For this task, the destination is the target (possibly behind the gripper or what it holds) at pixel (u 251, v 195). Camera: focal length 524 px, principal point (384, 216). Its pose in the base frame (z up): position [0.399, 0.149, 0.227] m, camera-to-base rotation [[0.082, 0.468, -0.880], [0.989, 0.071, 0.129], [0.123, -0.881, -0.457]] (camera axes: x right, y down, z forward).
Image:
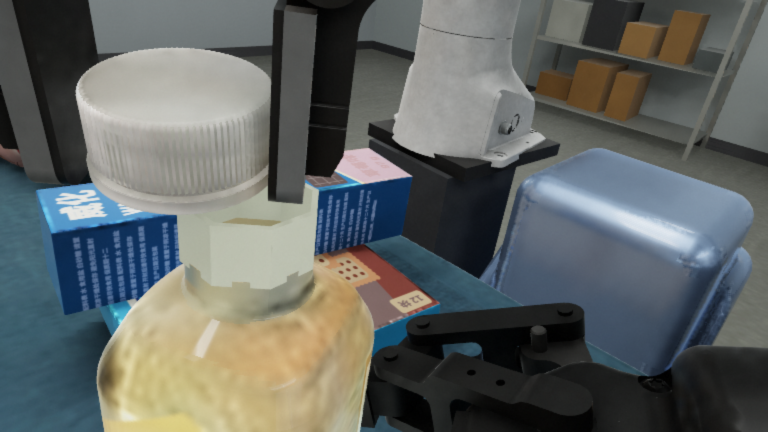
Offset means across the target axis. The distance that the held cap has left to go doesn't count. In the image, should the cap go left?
No
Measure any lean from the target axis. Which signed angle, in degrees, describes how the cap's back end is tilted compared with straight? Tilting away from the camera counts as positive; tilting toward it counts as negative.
-10°
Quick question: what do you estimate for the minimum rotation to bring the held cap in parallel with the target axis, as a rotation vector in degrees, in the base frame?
[0, -10, 0]
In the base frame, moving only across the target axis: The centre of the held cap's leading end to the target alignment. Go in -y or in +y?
+y
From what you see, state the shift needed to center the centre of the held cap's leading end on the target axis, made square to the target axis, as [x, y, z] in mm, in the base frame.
[-1.0, 12.7, 0.0]
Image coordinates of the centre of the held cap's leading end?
(188, 161)
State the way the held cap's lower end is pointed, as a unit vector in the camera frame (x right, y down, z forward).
[-0.14, 0.78, 0.60]
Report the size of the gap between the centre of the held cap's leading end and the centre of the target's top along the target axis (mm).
7 mm
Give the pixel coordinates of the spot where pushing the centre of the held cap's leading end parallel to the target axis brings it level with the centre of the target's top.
(190, 193)
